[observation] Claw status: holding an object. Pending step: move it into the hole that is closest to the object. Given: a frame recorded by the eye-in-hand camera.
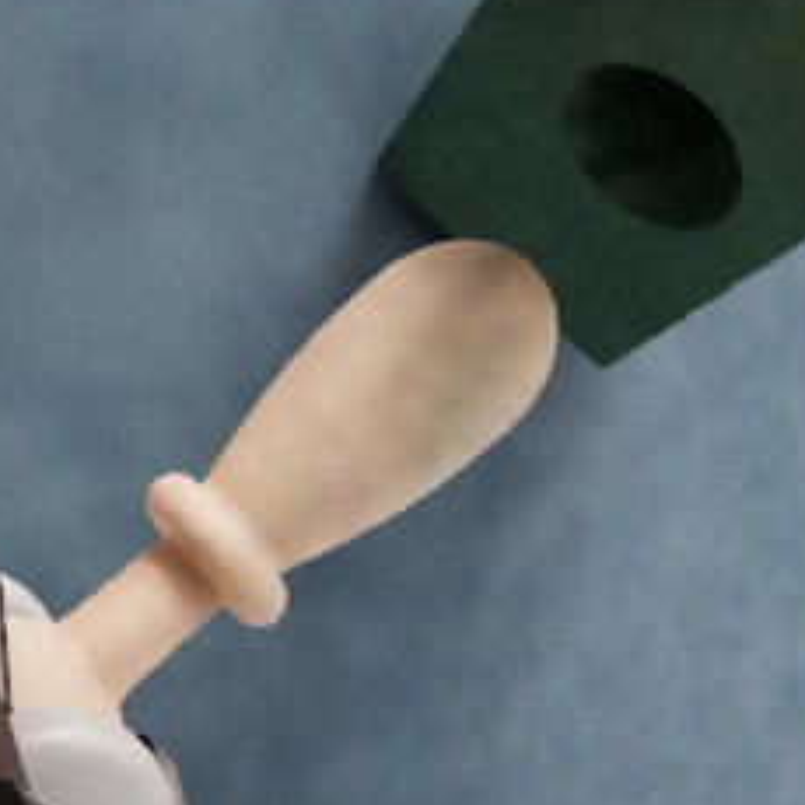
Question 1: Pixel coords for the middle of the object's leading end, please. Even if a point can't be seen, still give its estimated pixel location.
(532, 274)

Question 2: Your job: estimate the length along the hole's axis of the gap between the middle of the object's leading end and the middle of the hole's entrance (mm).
28.1 mm

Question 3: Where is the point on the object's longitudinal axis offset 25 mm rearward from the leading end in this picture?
(415, 375)

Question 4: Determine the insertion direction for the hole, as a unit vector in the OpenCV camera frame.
[0.62, -0.73, 0.28]

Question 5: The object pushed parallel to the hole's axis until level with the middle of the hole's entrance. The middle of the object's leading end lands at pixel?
(630, 158)

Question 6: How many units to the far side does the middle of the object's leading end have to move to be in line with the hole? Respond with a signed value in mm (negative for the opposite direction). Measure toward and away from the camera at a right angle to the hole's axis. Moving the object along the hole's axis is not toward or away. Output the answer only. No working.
-4.5

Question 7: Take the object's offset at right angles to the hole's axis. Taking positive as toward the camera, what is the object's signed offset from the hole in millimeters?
-4.5 mm

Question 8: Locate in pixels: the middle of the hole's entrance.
(649, 150)

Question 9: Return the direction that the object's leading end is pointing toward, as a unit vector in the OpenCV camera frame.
[0.75, -0.65, 0.13]

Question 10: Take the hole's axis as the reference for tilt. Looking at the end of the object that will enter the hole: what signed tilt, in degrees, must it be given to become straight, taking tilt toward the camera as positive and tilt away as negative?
-8°

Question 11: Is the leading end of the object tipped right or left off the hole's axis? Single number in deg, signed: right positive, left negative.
9

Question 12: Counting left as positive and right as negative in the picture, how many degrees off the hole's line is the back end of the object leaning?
9°

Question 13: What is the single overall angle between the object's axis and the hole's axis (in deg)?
12°
